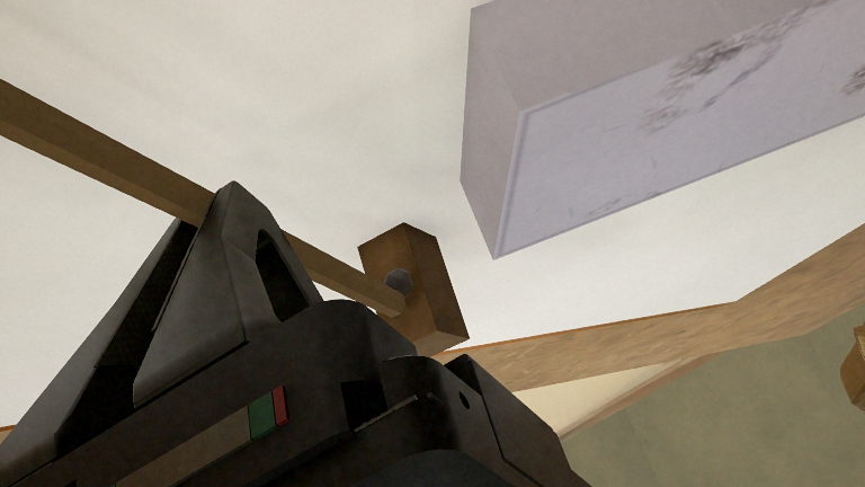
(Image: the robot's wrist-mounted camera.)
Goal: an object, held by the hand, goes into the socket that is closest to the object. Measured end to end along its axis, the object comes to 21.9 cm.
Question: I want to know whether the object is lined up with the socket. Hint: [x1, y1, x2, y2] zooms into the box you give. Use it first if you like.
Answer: [310, 220, 450, 360]
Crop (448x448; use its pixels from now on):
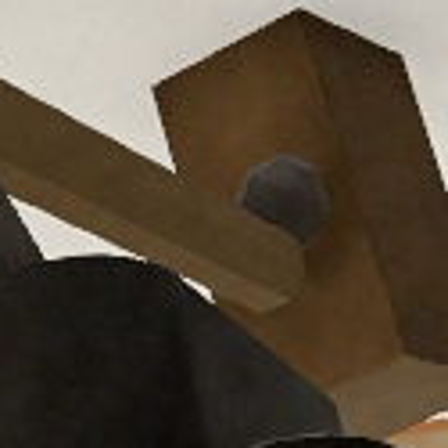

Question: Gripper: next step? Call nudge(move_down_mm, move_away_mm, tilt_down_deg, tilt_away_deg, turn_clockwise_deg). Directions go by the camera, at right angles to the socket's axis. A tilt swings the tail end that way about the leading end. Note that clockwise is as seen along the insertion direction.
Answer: nudge(-6.5, 4.4, 6, 2, 0)

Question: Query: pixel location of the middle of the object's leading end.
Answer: (265, 269)

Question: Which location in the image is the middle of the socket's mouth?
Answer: (280, 208)

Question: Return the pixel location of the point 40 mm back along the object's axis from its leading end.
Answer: (58, 165)

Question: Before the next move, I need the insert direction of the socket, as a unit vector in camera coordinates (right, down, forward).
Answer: [0.47, 0.21, 0.86]

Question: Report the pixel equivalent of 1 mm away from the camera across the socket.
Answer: 8.0

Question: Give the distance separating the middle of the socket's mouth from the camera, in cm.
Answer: 26.6 cm

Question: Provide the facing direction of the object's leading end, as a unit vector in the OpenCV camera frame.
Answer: [0.42, 0.30, 0.86]

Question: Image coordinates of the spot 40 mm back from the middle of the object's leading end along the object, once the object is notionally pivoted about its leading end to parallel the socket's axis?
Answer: (34, 205)
